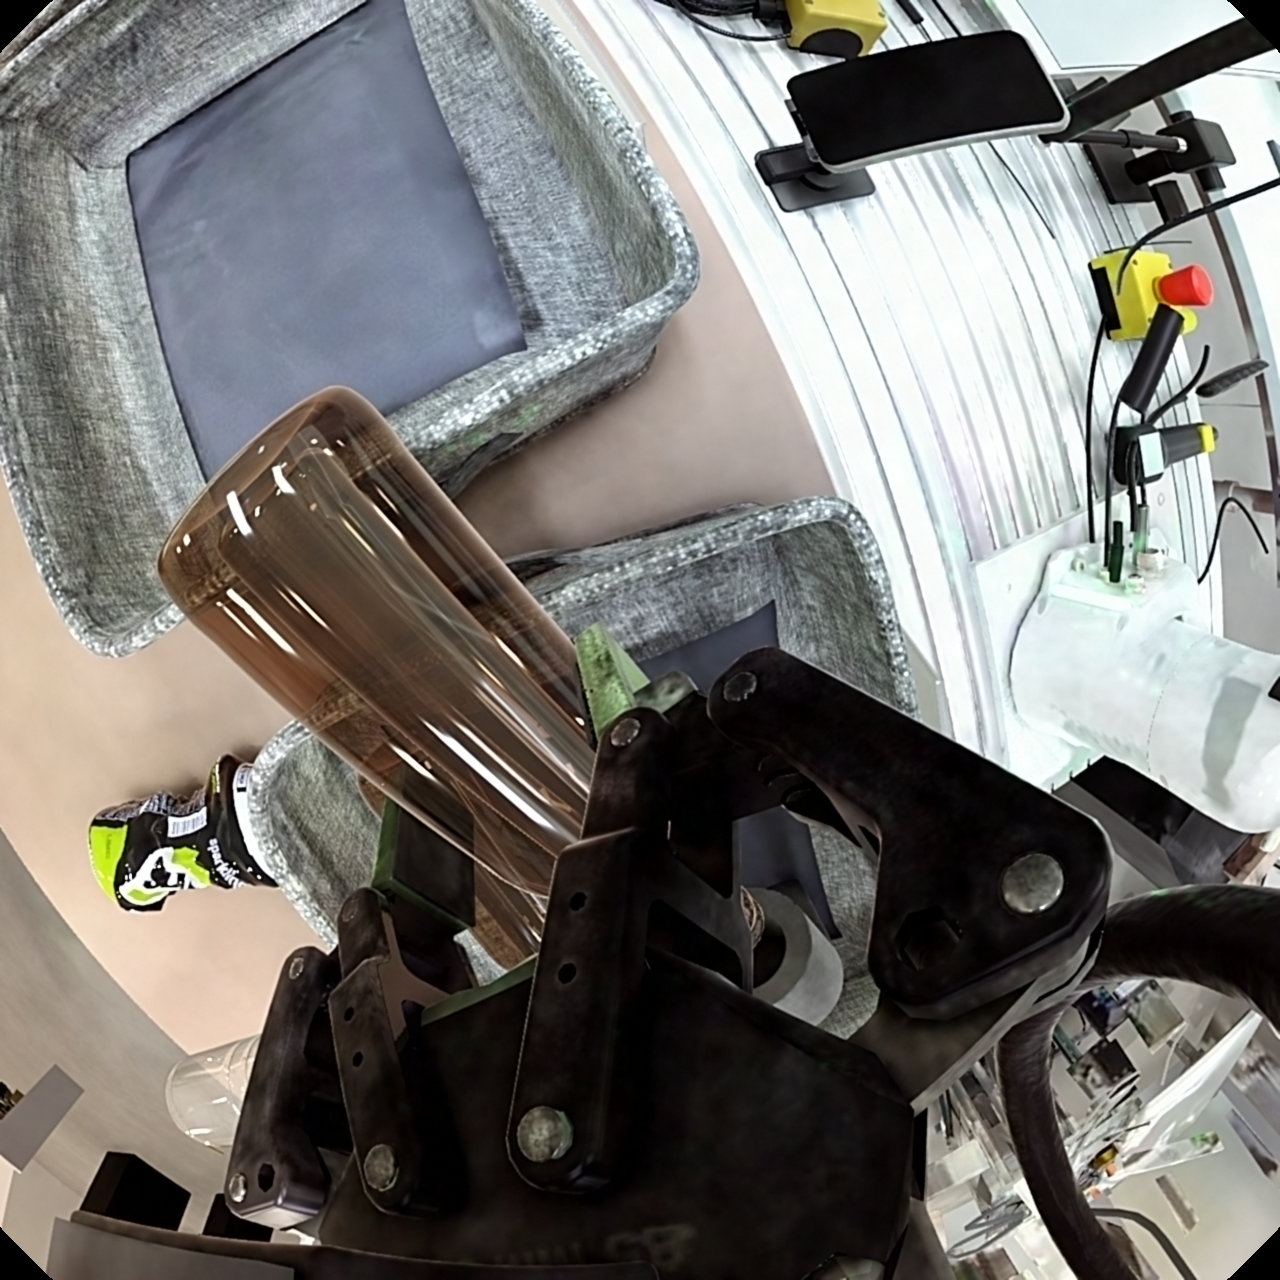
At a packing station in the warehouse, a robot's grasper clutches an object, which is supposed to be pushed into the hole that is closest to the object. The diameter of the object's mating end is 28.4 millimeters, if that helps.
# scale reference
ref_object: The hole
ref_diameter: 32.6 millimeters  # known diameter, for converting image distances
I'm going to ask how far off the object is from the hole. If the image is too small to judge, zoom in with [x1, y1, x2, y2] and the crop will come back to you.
[620, 860, 820, 1060]
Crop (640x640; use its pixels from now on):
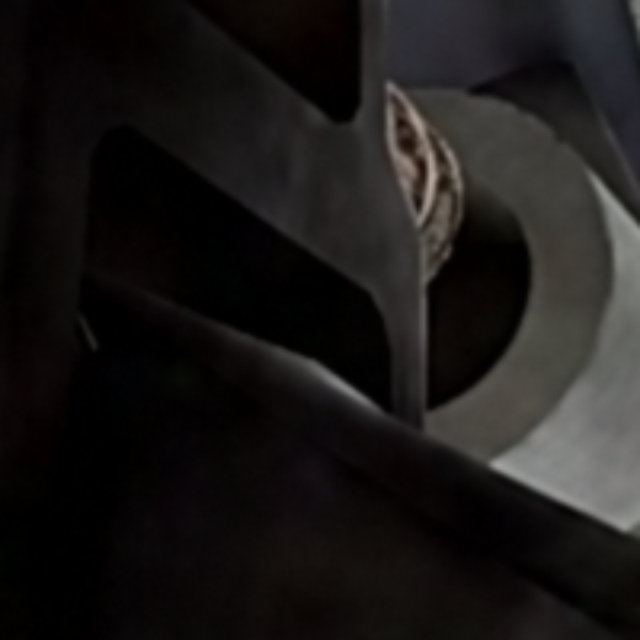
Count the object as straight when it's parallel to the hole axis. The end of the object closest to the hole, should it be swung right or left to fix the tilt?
It should be swung left.
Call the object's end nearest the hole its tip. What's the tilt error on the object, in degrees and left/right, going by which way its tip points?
4.0° right
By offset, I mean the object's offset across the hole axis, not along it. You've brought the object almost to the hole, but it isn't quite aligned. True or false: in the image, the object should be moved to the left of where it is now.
True
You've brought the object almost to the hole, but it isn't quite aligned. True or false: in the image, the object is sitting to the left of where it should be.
False
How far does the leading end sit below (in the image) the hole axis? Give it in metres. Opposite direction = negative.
-0.0023
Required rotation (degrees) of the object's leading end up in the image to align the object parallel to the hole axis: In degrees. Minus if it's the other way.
3.0
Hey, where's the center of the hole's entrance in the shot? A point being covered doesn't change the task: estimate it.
(396, 287)
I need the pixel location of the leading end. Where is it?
(358, 221)
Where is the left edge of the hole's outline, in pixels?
(267, 314)
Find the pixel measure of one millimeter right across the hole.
8.2
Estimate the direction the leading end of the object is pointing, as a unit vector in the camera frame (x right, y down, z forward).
[0.54, 0.67, 0.51]
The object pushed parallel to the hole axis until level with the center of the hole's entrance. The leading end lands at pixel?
(413, 265)
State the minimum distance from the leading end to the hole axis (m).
0.0033
